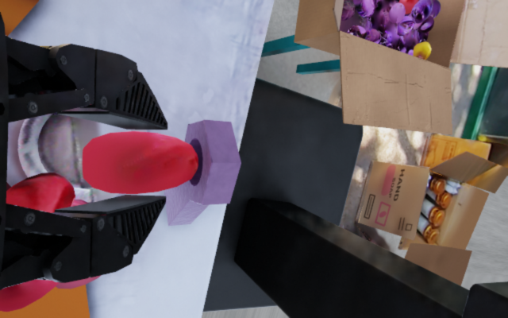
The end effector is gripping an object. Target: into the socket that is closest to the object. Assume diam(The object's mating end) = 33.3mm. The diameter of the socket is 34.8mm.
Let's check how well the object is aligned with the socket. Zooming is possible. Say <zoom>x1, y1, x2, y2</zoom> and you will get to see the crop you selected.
<zoom>80, 70, 290, 280</zoom>
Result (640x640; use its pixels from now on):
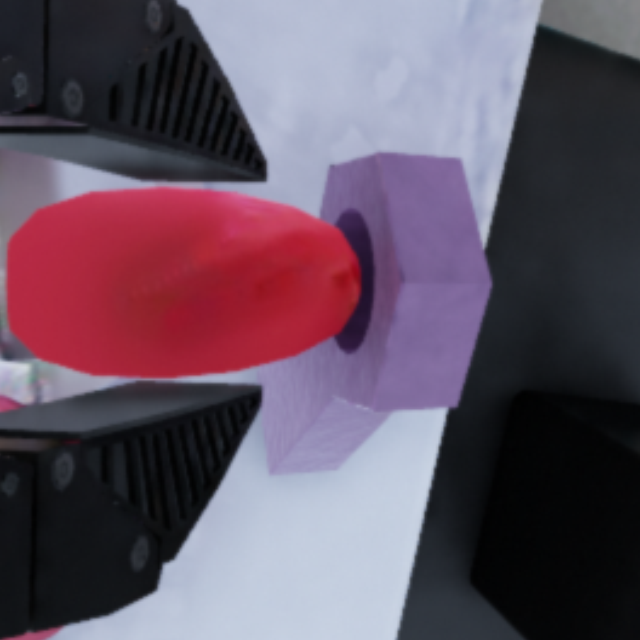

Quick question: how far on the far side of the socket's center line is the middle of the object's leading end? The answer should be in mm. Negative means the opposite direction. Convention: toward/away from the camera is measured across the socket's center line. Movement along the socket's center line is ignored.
-18

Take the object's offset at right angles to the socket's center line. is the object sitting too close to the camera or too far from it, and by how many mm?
too close to the camera, 18 mm

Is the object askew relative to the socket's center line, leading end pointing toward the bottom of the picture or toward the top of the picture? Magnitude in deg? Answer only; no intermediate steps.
1° up

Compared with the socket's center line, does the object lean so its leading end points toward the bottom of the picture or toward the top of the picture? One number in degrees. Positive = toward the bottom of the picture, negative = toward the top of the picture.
-1

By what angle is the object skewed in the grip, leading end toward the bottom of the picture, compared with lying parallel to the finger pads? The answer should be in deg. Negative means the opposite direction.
-2

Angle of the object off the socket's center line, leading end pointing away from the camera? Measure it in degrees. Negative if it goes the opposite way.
-6

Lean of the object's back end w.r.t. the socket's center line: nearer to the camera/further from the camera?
further

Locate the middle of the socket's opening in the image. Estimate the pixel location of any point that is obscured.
(348, 280)

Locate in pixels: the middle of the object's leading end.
(357, 280)

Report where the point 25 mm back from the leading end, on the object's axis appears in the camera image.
(239, 281)

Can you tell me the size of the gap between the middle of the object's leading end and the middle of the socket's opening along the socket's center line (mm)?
4

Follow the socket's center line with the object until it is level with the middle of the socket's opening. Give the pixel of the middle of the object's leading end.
(375, 280)

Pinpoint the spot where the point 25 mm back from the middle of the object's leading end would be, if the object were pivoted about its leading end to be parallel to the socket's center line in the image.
(241, 279)

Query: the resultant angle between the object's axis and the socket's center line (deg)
6
